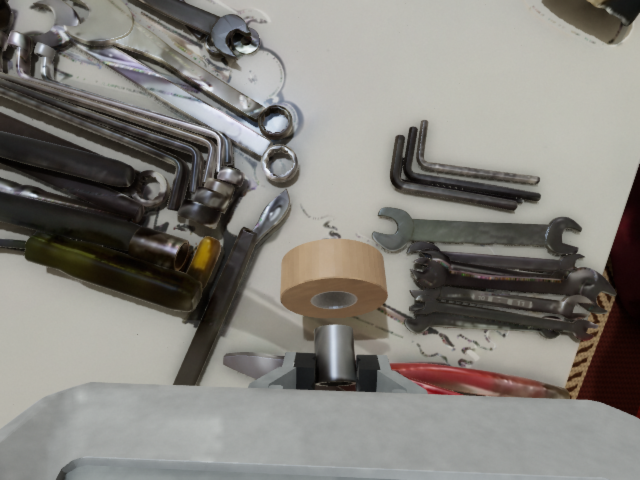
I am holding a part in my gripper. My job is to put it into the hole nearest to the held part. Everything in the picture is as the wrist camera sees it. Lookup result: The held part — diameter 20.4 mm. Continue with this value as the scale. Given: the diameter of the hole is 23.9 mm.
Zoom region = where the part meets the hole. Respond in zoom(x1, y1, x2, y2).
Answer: zoom(270, 260, 420, 410)
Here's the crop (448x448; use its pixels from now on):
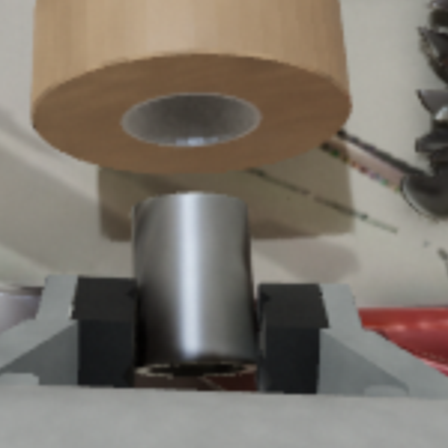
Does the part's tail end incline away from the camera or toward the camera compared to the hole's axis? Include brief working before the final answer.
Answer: If it were straight, the part would be seen about 72° from end-on
It's seen about 77° from end-on
Its tail end leans 77 - 72 = 5° away from the camera, so its leading end points toward the camera
Answer: away
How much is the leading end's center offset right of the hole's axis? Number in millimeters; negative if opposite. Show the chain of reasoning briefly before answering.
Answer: Leading end at (189, 206), hole at (190, 121)
Gap along the axis ≈ 17.0 mm
Pushed straight in, it lands at (185, 113)
Its miss has a component of 4.8 px left
Scale that way ≈ 5.55 px/mm
Offset = 4.8 / 5.55 = 0.9 mm
Answer: -0.9
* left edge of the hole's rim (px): (124, 123)
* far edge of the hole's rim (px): (191, 145)
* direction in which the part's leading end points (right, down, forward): [-0.03, -0.90, 0.43]
